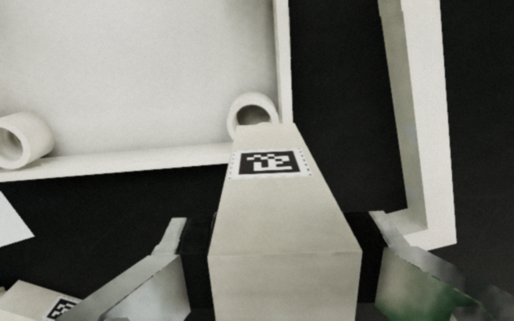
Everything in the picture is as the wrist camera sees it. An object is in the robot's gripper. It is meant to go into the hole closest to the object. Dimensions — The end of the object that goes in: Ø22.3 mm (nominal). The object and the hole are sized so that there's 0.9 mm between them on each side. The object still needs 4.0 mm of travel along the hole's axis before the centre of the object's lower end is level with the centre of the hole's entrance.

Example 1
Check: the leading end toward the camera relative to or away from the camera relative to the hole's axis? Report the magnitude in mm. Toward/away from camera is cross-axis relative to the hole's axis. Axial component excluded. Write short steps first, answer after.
Leading end at [265, 137], hole at [252, 124]
Gap along the axis ≈ 4.0 mm
Pushed straight in, it lands at [264, 135]
Its miss has a component of 12.1 px away from the camera
Scale that way ≈ 1.54 px/mm
Offset = 12.1 / 1.54 = 7.9 mm
Final answer: 7.9 mm away

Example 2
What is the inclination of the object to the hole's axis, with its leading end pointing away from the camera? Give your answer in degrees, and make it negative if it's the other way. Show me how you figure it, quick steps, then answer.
Leading end at [265, 137]
50 mm back along its center line: [268, 169]
If it were straight, that would be at [268, 169]
The difference has a component of 0.3 px toward the camera
At about 2.01 px/mm, that's 0.3 / 2.01 = 0.1 mm
Its rear end leans asin(0.1 / 50) = 0° that way
Final answer: 0

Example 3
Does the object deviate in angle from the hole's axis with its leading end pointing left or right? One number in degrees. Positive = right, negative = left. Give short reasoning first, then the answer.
Leading end at [265, 137]
50 mm back along its center line: [268, 169]
If it were straight, that would be at [268, 169]
The difference has a component of 0.1 px left
At about 2.19 px/mm, that's 0.1 / 2.19 = 0.0 mm
Its rear end leans asin(0.0 / 50) = 0° that way
Final answer: 0
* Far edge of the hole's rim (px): [253, 142]
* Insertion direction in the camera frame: [-0.01, -0.37, 0.93]
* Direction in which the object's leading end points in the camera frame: [-0.01, -0.37, 0.93]
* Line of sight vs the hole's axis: 14 degrees
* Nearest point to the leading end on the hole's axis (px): [252, 125]
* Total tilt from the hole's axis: 0 degrees
